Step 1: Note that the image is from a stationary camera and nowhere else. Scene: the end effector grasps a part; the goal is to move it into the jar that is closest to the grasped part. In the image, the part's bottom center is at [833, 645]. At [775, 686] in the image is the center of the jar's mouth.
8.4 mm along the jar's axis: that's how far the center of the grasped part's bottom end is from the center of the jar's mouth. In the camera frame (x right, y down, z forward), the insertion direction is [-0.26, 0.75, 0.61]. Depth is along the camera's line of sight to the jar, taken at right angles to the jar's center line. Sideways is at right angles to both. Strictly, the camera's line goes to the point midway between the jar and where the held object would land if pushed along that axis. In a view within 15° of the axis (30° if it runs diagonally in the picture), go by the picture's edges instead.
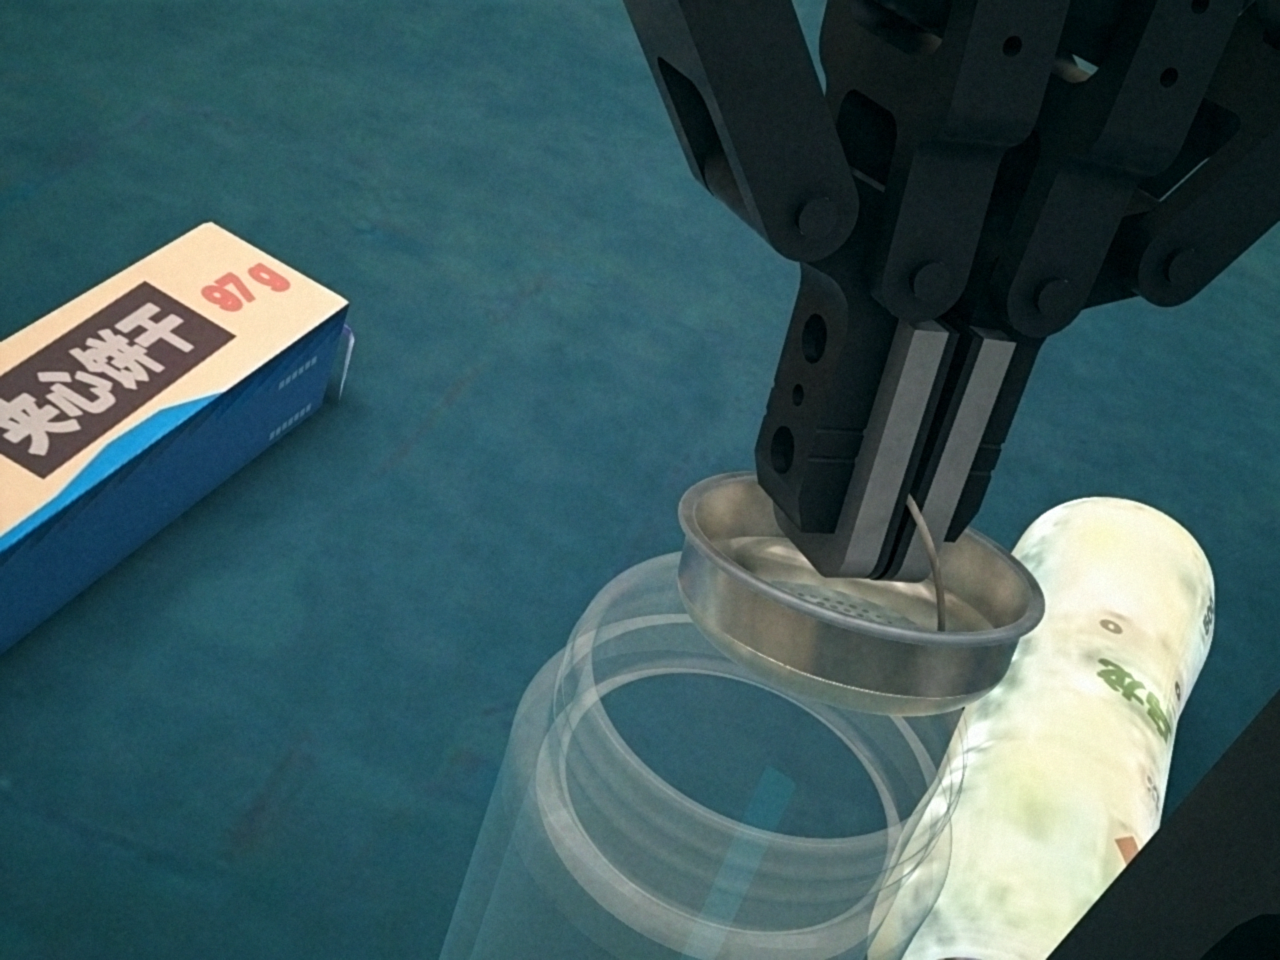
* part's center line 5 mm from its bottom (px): [842, 613]
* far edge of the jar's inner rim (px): [824, 579]
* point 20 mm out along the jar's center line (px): [819, 585]
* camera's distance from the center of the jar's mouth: 27.7 cm
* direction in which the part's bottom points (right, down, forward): [-0.23, 0.91, 0.35]
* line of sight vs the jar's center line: 48.1°
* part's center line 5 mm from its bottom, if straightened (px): [844, 620]
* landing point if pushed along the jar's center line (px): [814, 686]
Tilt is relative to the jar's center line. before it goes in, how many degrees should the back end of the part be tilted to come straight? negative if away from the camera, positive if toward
+16.5°
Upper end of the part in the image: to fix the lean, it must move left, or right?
right
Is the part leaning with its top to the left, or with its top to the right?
Top to the left
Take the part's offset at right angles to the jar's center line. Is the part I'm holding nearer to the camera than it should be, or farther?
It's farther than it should be.
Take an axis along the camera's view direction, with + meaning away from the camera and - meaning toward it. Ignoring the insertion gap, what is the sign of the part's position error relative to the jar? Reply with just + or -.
+
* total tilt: 17.8°
